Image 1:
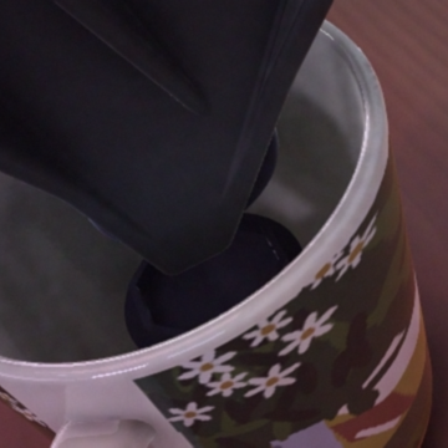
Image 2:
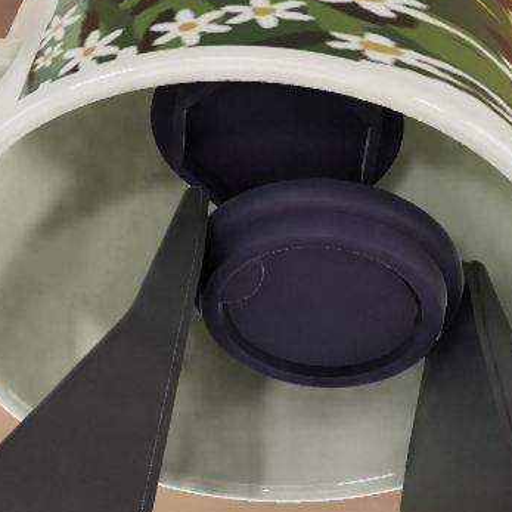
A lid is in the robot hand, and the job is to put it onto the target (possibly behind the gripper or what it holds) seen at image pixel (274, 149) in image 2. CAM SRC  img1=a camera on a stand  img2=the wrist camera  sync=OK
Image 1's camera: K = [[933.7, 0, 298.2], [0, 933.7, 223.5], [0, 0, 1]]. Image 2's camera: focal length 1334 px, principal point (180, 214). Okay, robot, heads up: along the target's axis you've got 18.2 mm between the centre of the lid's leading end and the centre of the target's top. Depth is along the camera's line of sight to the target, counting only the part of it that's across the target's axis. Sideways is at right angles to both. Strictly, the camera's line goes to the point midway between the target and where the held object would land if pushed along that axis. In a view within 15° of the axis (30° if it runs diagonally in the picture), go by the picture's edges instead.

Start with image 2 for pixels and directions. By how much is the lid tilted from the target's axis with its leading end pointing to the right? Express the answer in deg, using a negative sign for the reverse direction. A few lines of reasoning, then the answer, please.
Leading end at (323, 274)
10 mm back along its center line: (318, 334)
If it were straight, that would be at (320, 333)
The difference has a component of 1.4 px to the left
At about 7.98 px/mm, that's 1.4 / 7.98 = 0.2 mm
Its rear end leans asin(0.2 / 10) = 1° that way, so its leading end points to the right
Final answer: 1

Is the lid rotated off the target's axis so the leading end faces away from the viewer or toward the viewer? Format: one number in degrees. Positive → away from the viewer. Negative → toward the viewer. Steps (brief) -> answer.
Leading end at (323, 274)
10 mm back along its center line: (318, 334)
If it were straight, that would be at (320, 333)
The difference has a component of 1.2 px away from the viewer
At about 5.07 px/mm, that's 1.2 / 5.07 = 0.2 mm
Its rear end leans asin(0.2 / 10) = 1° that way, so its leading end points toward the viewer
Final answer: -1

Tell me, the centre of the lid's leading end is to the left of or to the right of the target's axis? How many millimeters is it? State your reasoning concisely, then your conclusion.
Leading end at (323, 274), target at (274, 149)
Gap along the axis ≈ 18.2 mm
Pushed straight on, it lands at (327, 178)
Its miss has a component of 55.6 px to the right
Scale that way ≈ 7.19 px/mm
Offset = 55.6 / 7.19 = 7.7 mm
Final answer: 7.7 mm right

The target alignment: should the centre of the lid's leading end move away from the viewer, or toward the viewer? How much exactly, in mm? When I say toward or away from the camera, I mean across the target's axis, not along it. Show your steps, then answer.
Image 2: leading end at (323, 274), target at (274, 149)
Image 1: leading end at (179, 166), target at (206, 270)
Let g be the gap along the axis, d the offset away from image 2's camera, and s the offset to the right in image 2
s ≈ 7.7 mm
In image 2 it looks 15.7 mm out along the axis: 0.68 g + 0.73 d - 0.02 s = 15.7
In image 1 it looks 4.9 mm across the axis (right is positive): 1.0 d + 0.01 s = 4.9
Solving: g = 18.1 mm, d = 4.8 mm
Final answer: 4.8 mm toward

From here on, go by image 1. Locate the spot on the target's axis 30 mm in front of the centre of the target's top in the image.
(142, 158)

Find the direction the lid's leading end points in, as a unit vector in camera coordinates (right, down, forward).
[0.24, 0.64, 0.73]

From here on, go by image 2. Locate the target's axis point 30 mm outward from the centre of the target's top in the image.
(258, 315)

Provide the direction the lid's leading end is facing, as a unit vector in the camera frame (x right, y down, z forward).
[0.13, -0.73, 0.67]

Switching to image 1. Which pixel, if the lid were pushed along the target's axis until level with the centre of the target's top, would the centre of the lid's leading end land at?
(214, 232)
